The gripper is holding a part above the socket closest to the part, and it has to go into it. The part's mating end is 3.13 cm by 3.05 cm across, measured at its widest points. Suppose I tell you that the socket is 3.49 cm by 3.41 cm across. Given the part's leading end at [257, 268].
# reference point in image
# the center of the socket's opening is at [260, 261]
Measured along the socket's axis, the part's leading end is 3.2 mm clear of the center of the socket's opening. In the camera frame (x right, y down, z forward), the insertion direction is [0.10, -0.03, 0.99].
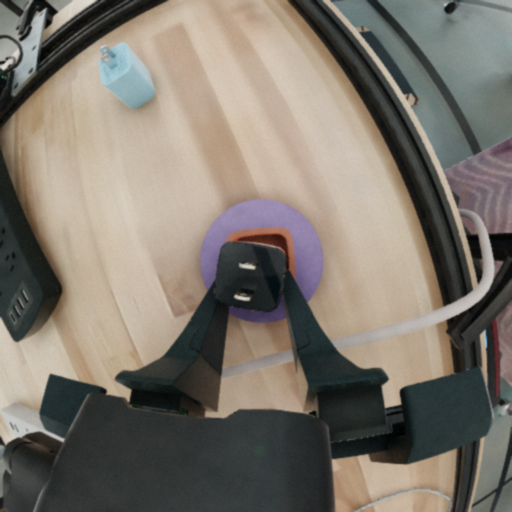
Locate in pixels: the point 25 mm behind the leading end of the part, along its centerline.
[252, 273]
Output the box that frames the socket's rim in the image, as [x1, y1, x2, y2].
[230, 231, 290, 291]
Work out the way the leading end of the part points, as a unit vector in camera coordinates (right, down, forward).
[0.10, -0.05, 0.99]
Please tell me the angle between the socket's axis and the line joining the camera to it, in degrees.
6
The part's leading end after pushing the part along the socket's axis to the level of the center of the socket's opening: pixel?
[257, 268]
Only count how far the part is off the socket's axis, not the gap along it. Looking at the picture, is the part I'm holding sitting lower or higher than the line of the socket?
lower
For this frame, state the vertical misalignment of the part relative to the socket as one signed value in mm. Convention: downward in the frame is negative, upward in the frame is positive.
-4.0 mm
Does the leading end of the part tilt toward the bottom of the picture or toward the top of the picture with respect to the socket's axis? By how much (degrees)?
1 degree up
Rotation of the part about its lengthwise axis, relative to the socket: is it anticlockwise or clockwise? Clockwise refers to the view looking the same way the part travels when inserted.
Clockwise
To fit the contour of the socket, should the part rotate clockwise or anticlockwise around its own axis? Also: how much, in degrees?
14 degrees anticlockwise
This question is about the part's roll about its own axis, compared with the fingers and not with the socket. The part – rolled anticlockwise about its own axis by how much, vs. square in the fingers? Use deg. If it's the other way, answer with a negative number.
-14
